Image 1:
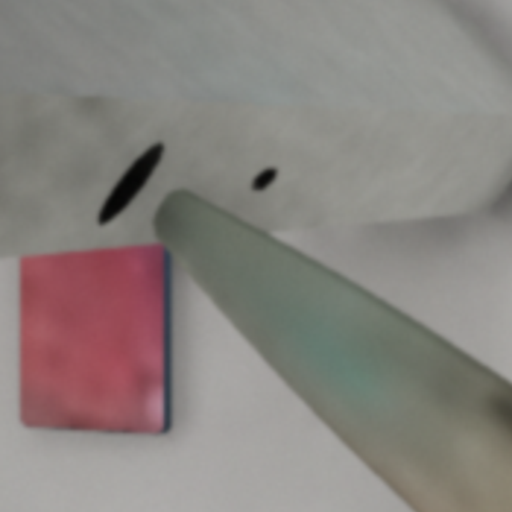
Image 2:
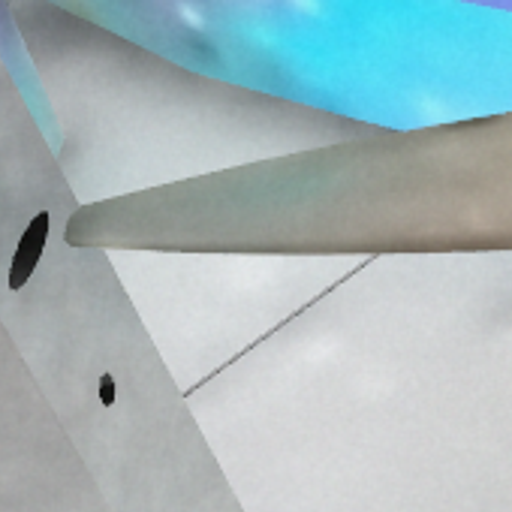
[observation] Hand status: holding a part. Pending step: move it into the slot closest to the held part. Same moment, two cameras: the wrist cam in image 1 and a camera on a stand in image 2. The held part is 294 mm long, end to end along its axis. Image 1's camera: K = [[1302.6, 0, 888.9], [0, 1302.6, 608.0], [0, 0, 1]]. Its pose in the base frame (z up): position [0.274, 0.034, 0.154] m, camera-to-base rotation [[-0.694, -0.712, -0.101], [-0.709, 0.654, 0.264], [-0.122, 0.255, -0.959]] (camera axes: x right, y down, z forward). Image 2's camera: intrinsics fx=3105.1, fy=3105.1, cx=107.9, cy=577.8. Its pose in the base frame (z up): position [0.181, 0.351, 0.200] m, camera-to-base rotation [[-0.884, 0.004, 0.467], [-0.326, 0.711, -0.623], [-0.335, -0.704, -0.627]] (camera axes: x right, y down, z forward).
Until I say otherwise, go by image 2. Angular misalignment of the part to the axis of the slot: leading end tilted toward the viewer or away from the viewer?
Toward

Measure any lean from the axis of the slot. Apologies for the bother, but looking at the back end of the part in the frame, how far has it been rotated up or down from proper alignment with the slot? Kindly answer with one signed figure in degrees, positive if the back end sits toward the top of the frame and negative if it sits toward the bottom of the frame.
+2°

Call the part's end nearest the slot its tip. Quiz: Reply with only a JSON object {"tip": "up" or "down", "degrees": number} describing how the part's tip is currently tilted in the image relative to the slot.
{"tip": "down", "degrees": 2}
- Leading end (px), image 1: (162, 207)
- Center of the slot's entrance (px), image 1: (130, 184)
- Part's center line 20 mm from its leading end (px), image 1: (302, 320)
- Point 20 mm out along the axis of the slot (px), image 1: (257, 309)
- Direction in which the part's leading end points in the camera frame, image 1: [-0.77, -0.63, -0.10]
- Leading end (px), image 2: (69, 226)
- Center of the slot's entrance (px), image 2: (29, 250)
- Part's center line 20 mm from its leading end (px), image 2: (233, 209)
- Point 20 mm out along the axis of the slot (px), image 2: (184, 241)
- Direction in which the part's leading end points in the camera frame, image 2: [-0.92, 0.05, 0.38]
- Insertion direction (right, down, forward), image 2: [-0.88, 0.00, 0.47]
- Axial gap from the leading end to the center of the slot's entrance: 5.3 mm
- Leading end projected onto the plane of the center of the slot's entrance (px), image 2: (28, 229)
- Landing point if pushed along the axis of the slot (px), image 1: (127, 172)

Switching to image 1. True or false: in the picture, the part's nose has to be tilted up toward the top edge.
True

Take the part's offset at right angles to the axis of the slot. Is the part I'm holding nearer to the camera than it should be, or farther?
It's nearer than it should be.

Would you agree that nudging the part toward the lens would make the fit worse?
Yes
